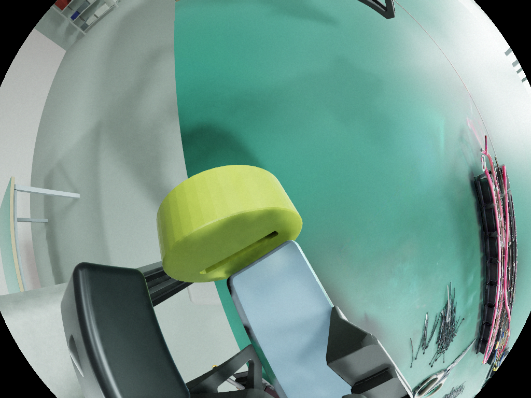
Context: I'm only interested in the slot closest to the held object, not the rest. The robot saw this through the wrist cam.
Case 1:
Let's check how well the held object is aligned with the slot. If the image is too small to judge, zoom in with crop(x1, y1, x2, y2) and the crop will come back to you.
crop(100, 108, 390, 398)
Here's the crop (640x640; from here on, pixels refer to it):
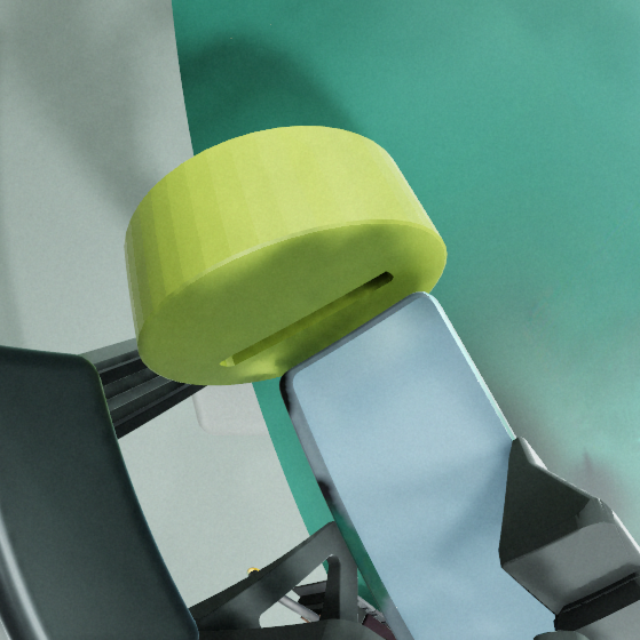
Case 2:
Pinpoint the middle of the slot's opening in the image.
(301, 324)
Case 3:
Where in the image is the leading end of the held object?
(346, 336)
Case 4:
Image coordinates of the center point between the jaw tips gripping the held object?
(427, 497)
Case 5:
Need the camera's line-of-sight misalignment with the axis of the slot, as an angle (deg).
69
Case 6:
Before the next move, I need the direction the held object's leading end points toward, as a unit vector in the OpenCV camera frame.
[-0.41, -0.73, 0.55]
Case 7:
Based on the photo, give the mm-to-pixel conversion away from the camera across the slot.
1.0
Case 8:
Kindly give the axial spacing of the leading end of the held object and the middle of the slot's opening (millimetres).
7.7
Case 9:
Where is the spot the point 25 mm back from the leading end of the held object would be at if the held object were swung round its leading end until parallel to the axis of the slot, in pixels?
(371, 392)
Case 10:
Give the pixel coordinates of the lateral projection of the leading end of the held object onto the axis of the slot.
(308, 342)
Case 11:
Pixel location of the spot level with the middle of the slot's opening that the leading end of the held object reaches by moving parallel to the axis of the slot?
(339, 319)
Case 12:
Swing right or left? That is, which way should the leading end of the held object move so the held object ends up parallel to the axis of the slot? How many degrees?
1° right
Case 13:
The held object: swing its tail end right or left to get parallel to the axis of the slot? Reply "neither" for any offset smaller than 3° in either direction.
neither
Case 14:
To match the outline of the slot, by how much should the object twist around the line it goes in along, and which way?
Clockwise, 8°.
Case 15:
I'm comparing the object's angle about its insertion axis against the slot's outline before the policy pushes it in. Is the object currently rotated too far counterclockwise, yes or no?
Yes.
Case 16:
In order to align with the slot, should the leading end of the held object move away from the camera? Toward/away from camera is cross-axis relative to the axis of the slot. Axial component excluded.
no
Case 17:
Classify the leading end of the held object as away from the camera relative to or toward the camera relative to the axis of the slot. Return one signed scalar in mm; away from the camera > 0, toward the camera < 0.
+10.0
